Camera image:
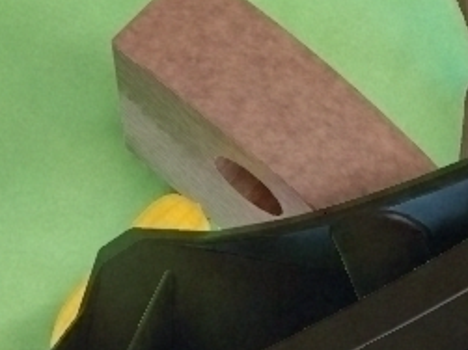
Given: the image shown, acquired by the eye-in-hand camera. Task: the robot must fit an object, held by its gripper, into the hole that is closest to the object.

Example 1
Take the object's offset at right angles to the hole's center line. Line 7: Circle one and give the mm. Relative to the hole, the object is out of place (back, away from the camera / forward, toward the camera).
Back, away from the camera, 11.6 mm
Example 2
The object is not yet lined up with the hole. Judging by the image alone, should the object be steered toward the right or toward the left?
Toward the right
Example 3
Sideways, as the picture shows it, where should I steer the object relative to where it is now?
Further right
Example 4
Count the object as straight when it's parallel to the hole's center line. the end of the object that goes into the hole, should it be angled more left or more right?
left
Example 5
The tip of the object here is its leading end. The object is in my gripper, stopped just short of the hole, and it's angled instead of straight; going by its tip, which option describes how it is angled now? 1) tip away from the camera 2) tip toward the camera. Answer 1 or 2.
2
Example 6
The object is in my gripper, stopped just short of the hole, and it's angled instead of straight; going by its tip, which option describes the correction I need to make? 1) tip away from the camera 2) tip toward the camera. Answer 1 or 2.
1
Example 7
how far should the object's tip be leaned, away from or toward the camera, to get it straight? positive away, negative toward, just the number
+4°
